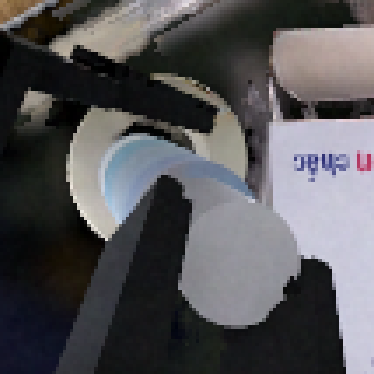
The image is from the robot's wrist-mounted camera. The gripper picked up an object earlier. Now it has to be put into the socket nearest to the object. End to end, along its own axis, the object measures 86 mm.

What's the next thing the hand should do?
Tilt the object's tail end 7° up in the image, pivoting on its leading end. Shift the object 6.4 mm right and 2.9 mm up in the image. Then push it straight in.
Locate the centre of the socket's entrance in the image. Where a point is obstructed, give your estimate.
(159, 164)
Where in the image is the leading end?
(139, 175)
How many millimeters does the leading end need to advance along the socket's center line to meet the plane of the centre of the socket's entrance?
Unclear from nearly end-on: probably 0 to 13 mm. A side view would help.
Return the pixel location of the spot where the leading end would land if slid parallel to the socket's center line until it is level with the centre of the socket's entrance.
(135, 175)
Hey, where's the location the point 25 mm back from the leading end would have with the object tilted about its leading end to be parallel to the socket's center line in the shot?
(154, 177)
